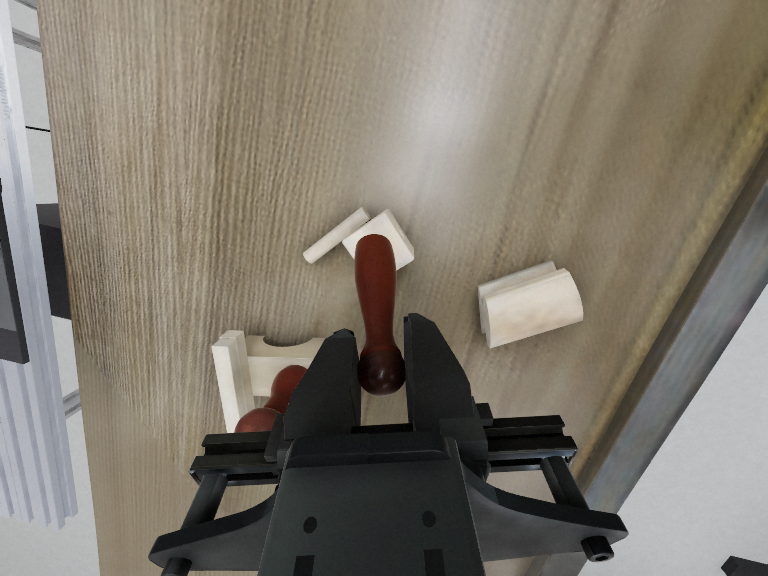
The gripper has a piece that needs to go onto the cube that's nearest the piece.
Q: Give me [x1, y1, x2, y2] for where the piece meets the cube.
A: [270, 100, 560, 390]
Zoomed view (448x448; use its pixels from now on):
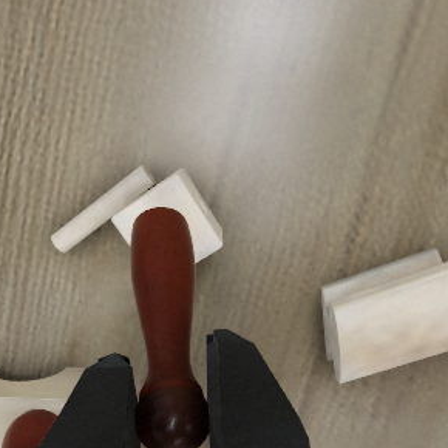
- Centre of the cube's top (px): [166, 232]
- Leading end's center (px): [160, 226]
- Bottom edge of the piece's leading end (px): [159, 245]
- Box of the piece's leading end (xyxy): [132, 205, 188, 245]
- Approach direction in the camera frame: [0.09, -0.30, 0.95]
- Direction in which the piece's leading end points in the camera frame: [-0.07, -0.79, 0.61]
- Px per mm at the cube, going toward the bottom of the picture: 2.8

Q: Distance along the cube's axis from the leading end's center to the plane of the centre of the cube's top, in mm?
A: Unclear from nearly end-on: roughly 15 to 34 mm. A look from the side would help.
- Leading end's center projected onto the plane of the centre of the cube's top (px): [167, 216]
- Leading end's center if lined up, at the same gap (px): [159, 243]

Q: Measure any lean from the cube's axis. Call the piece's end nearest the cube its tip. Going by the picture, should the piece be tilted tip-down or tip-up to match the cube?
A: tip-down

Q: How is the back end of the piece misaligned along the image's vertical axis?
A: Tilted down

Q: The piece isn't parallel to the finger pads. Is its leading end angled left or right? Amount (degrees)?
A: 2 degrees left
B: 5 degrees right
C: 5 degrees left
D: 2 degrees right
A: A

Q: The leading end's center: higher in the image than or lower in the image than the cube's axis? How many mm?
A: Higher, 5.5 mm
